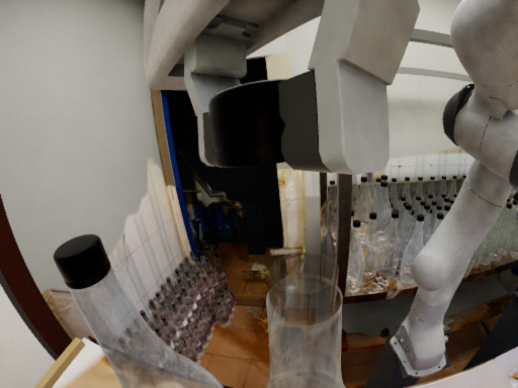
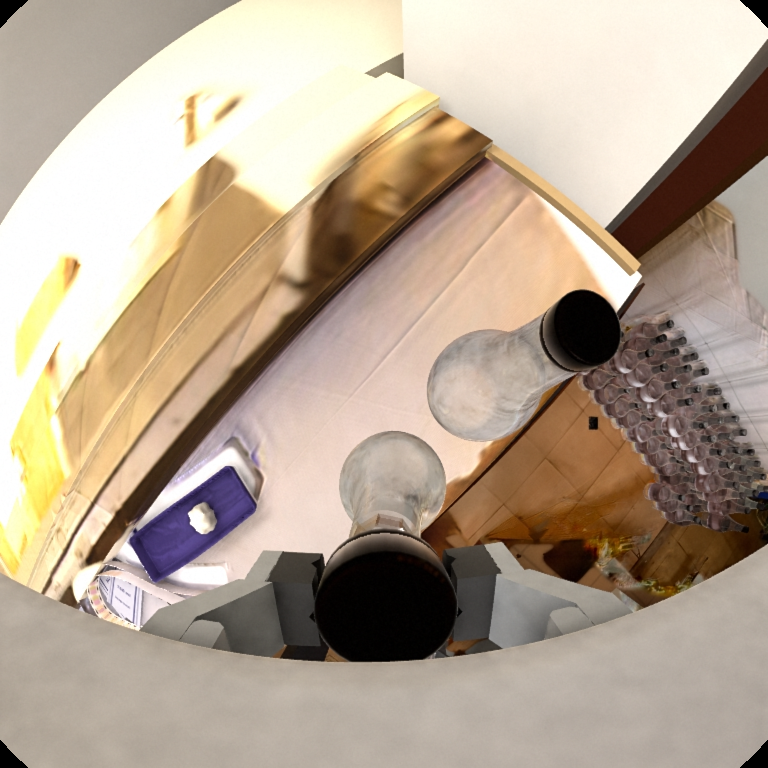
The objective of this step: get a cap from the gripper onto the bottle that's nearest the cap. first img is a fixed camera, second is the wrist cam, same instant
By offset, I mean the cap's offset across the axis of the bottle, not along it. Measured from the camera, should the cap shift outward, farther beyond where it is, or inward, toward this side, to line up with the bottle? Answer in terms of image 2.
Outward
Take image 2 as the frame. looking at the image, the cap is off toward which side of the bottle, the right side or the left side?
the right side
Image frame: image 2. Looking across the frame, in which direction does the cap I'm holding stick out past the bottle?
To the right.
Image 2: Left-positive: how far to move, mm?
1.9 mm
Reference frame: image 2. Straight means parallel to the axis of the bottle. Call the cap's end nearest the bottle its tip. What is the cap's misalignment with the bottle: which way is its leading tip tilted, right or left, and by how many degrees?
Left, 5 degrees
